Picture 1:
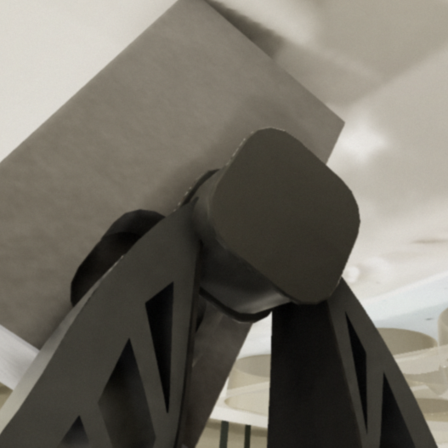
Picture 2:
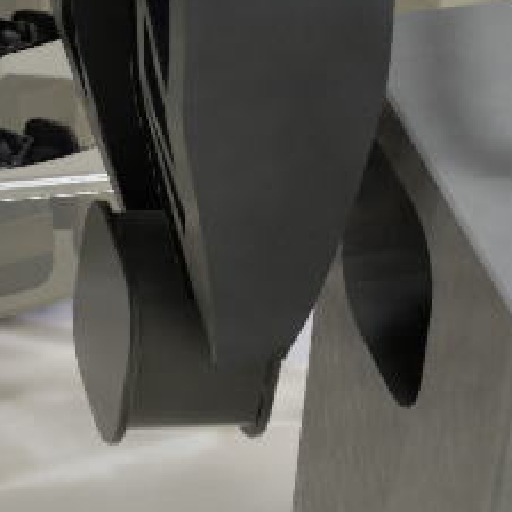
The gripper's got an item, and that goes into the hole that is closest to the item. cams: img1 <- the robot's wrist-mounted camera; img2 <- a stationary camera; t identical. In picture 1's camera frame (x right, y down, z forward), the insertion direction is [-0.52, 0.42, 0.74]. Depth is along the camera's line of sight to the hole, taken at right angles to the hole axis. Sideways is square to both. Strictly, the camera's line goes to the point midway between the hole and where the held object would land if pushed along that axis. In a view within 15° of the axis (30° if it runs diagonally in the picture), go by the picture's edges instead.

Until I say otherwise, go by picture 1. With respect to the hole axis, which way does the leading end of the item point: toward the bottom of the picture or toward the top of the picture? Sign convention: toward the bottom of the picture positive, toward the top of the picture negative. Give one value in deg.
-4

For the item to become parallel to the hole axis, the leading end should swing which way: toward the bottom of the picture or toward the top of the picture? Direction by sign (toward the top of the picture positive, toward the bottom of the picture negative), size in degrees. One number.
-4

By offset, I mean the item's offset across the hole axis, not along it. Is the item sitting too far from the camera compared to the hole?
Yes

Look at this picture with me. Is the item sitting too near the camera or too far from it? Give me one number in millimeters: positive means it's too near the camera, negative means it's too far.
-10.8 mm

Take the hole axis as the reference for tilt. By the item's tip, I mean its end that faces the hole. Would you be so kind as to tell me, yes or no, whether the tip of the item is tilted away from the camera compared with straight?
Yes

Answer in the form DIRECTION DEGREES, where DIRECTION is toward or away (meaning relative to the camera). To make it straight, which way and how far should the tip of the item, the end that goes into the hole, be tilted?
toward 4
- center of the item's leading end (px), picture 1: [231, 245]
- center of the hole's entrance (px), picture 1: [158, 287]
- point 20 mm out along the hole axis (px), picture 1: [200, 253]
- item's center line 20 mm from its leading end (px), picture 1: [289, 213]
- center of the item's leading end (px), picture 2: [258, 315]
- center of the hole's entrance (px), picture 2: [385, 270]
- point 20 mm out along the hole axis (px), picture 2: [234, 292]
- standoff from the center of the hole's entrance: 14.2 mm
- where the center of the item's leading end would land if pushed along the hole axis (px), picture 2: [363, 299]
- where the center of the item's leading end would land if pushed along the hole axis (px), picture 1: [200, 268]

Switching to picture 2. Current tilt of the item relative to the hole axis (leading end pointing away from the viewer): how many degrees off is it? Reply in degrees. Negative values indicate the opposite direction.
1

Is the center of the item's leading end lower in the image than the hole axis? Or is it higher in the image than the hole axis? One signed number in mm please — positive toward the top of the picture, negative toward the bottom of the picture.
-3.3

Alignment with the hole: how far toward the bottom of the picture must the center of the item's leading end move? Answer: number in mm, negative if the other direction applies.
-3.3
